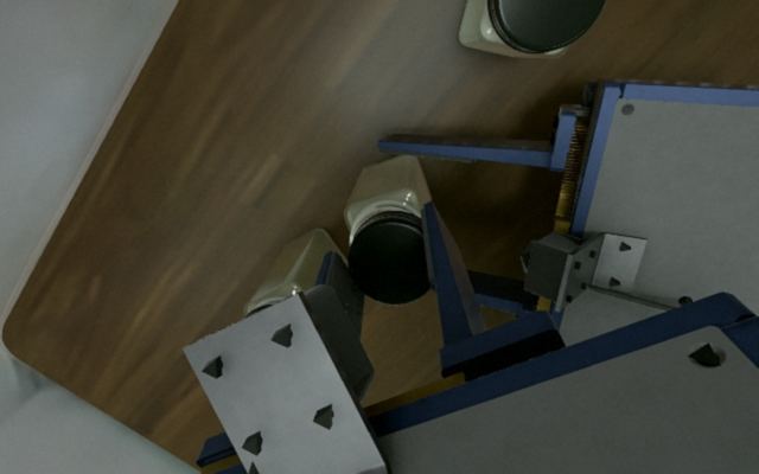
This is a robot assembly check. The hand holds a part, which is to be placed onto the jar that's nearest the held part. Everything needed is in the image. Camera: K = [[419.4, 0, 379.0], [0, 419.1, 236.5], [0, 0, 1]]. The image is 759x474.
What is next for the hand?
Swing the part's tail end 4 deg right and 6 deg farther from the camera, pivoting on its leading end. Shift the part 3.8 mm left. Then push it straight on.
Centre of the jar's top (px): (388, 248)
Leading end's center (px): (395, 254)
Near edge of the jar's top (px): (391, 212)
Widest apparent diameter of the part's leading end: 91 px
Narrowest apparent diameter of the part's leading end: 84 px
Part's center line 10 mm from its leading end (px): (393, 261)
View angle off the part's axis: 21 deg
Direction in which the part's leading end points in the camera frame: [0.14, -0.30, 0.94]
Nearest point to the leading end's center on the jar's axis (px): (387, 253)
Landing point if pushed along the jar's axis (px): (396, 249)
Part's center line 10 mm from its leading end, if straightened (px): (394, 264)
